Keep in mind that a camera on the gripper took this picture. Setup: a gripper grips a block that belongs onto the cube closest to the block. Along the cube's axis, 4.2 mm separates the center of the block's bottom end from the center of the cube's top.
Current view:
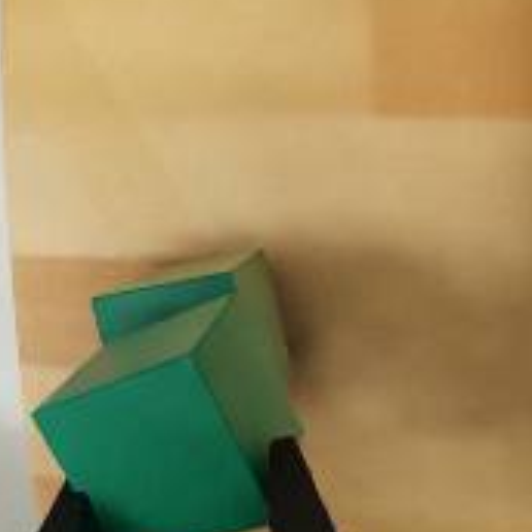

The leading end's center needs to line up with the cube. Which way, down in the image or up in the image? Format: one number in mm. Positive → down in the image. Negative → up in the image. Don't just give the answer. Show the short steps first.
Leading end at (201, 389), cube at (174, 360)
Gap along the axis ≈ 4.2 mm
Pushed straight on, it lands at (208, 381)
Its miss has a component of 18.1 px down in the image
Scale that way ≈ 5.01 px/mm
Offset = 18.1 / 5.01 = 3.6 mm
=> -3.6
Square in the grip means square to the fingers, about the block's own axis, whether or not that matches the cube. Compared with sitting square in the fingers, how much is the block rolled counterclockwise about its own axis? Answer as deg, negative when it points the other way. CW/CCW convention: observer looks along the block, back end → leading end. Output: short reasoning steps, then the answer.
Across its leading end, its midline runs from (166, 319) to (235, 454)
Square in the fingers, that would run from (179, 315) to (222, 457)
So it's rolled about 11° counterclockwise
=> 11
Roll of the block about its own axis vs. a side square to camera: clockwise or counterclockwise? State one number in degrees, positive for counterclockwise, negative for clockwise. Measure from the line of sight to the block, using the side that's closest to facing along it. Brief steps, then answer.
Across its leading end, its midline runs from (166, 319) to (235, 454)
Square to the camera, that would run from (134, 346) to (269, 430)
So it's rolled about 34° clockwise
=> -34
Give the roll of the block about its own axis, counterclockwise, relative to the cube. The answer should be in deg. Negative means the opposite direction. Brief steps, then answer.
Across its leading end, its midline runs from (166, 319) to (235, 454)
Matched to the cube, that would run from (181, 314) to (221, 457)
So it's rolled about 12° counterclockwise
=> 12
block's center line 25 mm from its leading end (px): (158, 456)
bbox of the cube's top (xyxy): [87, 270, 264, 438]
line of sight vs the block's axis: 30°
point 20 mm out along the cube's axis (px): (134, 395)
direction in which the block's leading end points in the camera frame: [0.28, -0.27, 0.92]
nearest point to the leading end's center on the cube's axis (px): (166, 366)
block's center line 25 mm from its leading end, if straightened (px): (152, 442)
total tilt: 6°
